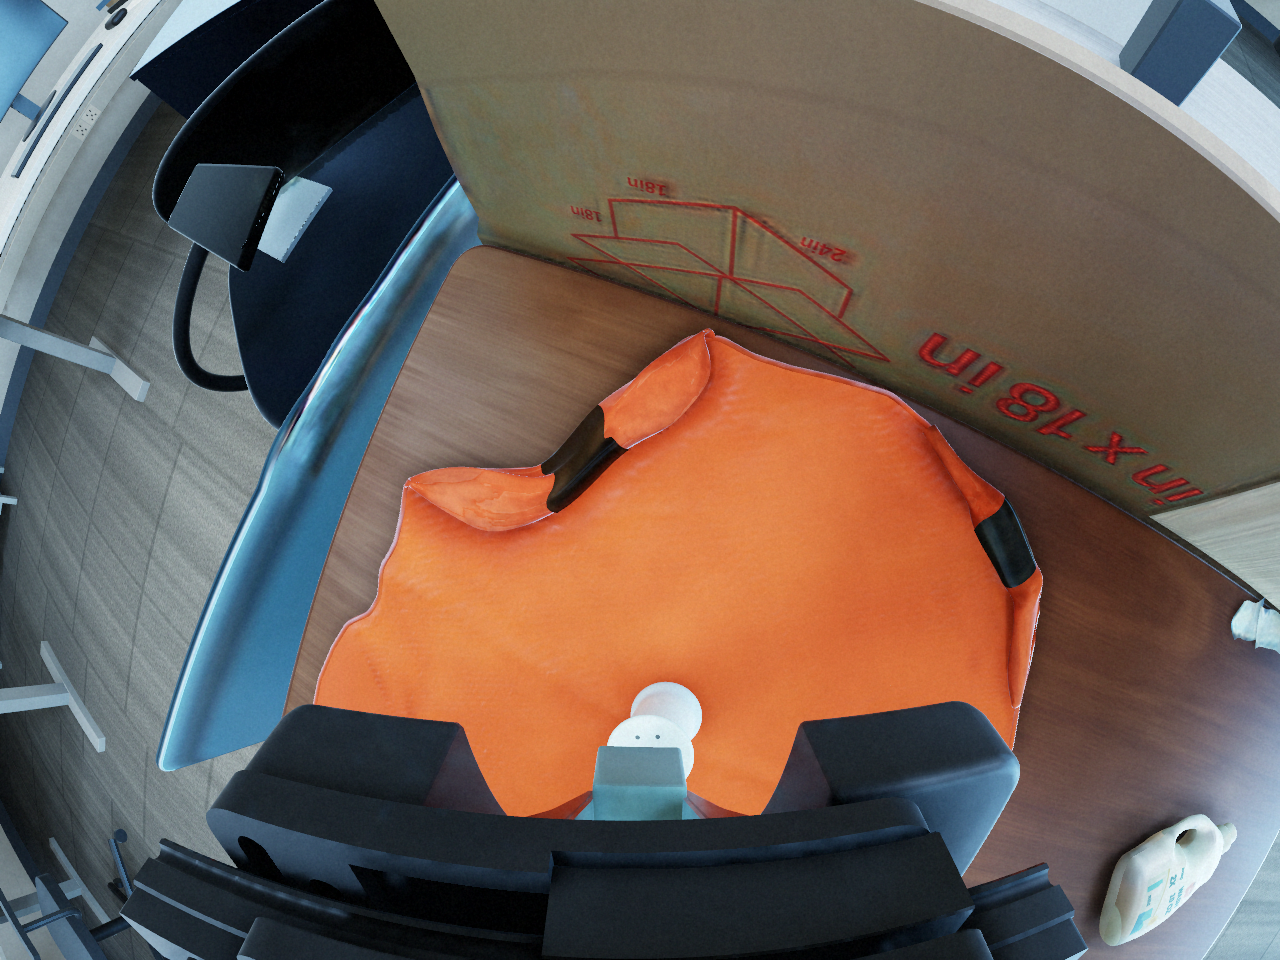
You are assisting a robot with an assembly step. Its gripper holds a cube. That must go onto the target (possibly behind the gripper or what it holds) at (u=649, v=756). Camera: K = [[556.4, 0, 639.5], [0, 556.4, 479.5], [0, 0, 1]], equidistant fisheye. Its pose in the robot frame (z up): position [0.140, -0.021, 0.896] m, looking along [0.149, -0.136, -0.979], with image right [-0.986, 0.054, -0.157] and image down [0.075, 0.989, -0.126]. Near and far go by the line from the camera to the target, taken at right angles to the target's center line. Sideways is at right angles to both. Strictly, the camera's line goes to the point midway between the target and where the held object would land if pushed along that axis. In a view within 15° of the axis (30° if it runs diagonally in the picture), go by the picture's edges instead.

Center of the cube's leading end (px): (638, 778)
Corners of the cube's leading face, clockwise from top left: (598, 743), (681, 745), (677, 809), (598, 807)
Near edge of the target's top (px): (664, 718)
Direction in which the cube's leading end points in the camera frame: [0.00, -0.02, 1.00]

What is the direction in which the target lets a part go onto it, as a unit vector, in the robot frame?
[0.00, 0.00, -1.00]

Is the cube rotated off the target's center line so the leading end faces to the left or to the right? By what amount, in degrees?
11° left

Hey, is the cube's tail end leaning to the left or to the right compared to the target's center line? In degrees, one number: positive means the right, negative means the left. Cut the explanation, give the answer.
11

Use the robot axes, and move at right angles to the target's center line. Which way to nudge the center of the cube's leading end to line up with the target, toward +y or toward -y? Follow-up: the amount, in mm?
0.5 mm +y

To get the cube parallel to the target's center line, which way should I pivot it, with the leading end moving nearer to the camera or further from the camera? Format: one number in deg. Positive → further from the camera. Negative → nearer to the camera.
5

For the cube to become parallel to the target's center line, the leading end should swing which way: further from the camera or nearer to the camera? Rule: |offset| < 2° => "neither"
Further

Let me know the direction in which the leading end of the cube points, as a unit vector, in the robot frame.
[0.15, -0.16, -0.98]
